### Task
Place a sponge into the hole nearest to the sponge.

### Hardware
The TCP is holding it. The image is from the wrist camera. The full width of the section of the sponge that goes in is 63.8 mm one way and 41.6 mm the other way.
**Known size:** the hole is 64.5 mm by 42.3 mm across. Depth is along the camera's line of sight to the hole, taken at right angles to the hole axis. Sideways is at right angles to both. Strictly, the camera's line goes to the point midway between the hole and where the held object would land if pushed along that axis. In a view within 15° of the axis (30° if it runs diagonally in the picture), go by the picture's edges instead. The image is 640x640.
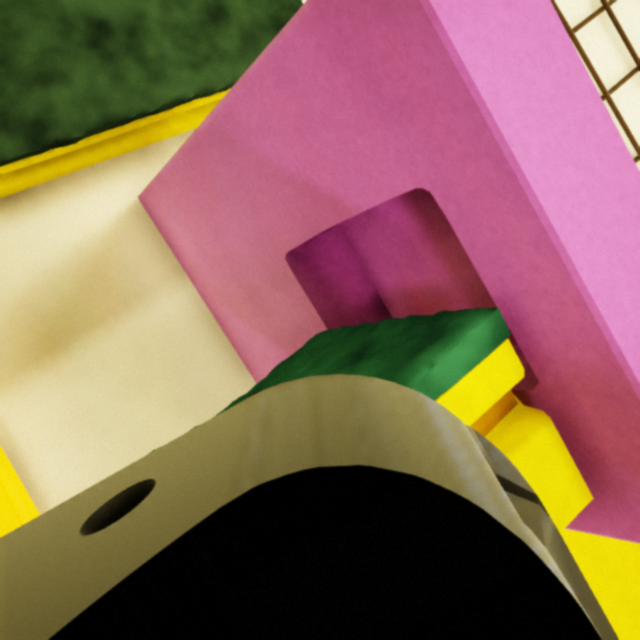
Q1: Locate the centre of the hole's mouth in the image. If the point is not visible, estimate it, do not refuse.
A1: [390, 309]

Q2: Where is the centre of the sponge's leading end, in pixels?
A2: [444, 394]

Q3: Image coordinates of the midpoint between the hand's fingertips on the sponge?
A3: [311, 565]

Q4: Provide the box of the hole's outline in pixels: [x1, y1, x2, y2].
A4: [279, 181, 544, 394]

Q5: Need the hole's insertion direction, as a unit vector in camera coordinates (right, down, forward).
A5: [0.74, -0.53, 0.41]

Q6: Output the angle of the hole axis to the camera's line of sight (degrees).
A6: 61 degrees

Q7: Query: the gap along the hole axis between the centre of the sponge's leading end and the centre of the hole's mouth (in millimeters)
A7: 2.4 mm

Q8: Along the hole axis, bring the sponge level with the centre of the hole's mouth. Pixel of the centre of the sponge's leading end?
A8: [452, 388]

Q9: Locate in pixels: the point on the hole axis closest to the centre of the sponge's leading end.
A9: [383, 315]

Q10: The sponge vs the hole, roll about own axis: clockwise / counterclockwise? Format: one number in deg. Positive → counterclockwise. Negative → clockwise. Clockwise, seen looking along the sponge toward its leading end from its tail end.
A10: -2

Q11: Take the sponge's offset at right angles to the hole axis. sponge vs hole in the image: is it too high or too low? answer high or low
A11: low

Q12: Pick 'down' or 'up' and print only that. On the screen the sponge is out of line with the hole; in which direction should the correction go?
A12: up

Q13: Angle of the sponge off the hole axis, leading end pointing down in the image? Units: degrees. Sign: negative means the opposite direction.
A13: 0

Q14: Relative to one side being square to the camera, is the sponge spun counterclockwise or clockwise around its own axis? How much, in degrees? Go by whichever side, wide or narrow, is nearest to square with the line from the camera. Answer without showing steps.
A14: Clockwise, 23 degrees

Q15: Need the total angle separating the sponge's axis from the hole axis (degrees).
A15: 0 degrees
